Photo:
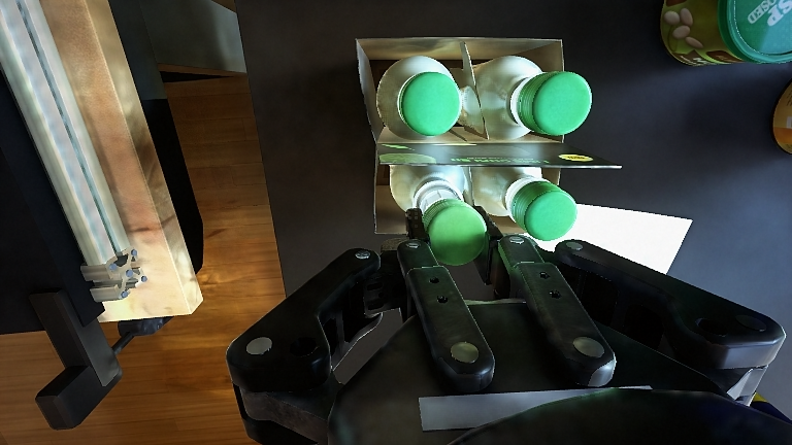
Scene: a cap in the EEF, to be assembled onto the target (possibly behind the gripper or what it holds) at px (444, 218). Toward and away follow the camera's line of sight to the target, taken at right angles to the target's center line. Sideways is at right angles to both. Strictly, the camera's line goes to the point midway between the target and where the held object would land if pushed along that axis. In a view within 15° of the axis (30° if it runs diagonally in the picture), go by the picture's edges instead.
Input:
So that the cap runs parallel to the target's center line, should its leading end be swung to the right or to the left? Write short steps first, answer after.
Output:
Leading end at (448, 227)
10 mm back along its center line: (453, 232)
If it were straight, that would be at (452, 235)
The difference has a component of 1.9 px to the right
At about 2.41 px/mm, that's 1.9 / 2.41 = 0.8 mm
Its rear end leans asin(0.8 / 10) = 5° that way, so its leading end points to the left
Answer: right
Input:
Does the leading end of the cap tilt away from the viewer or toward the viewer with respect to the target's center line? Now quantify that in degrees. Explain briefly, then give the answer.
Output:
If it were straight, the cap would be seen about 23° from end-on
It's seen about 16° from end-on
Its rear end leans 23 - 16 = 7° toward the viewer, so its leading end points away from the viewer
Answer: away, 7°
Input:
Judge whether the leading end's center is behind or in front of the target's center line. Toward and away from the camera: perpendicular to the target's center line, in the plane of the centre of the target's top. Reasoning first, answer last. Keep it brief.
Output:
Leading end at (448, 227), target at (444, 218)
Gap along the axis ≈ 7.8 mm
Pushed straight on, it lands at (445, 221)
Its miss has a component of 3.0 px away from the viewer
Scale that way ≈ 1.99 px/mm
Offset = 3.0 / 1.99 = 1.5 mm
Answer: behind
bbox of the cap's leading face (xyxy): [419, 198, 477, 254]
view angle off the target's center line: 22°
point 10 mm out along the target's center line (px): (447, 226)
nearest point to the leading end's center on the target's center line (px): (447, 224)
